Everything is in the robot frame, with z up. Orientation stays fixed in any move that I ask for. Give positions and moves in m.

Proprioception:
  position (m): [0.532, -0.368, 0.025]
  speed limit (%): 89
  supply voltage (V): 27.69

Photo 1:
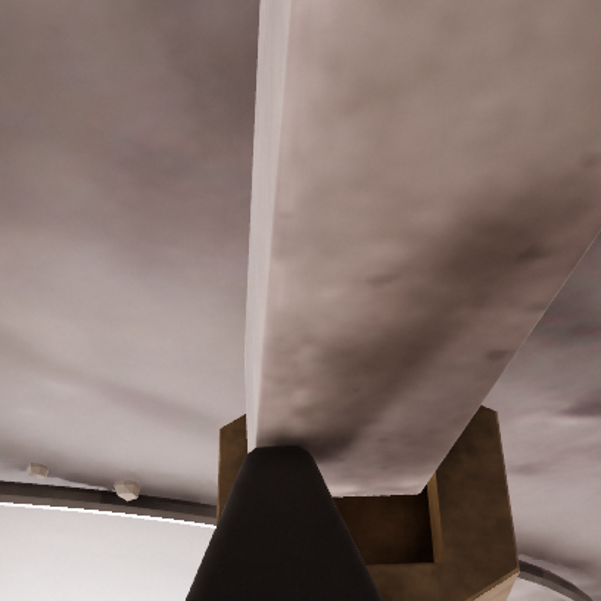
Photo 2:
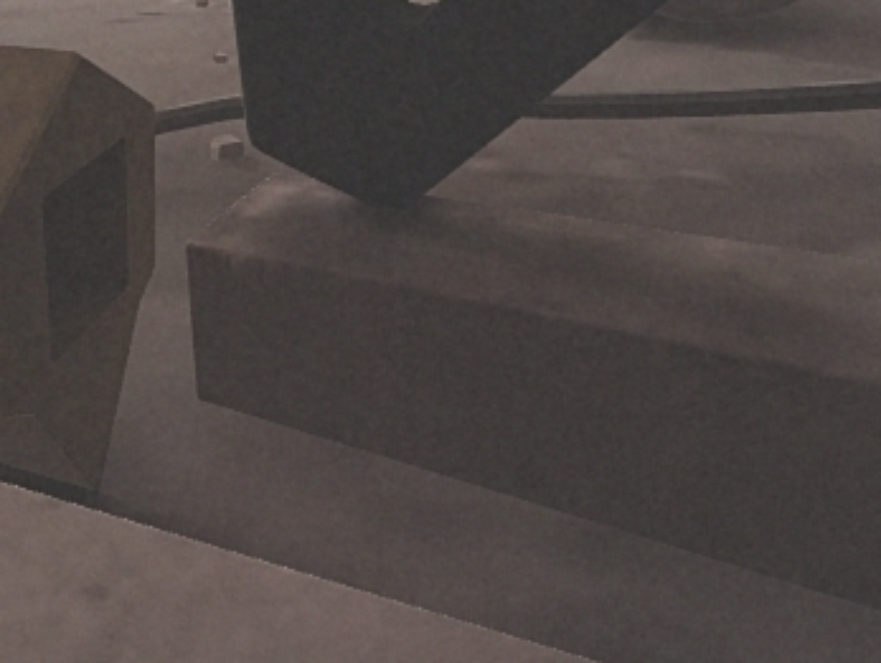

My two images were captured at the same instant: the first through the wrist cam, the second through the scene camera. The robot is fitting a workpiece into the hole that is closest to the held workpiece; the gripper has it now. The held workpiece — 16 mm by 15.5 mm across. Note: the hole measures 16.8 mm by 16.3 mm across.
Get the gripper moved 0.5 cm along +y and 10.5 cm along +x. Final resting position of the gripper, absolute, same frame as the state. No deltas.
[0.637, -0.363, 0.025]
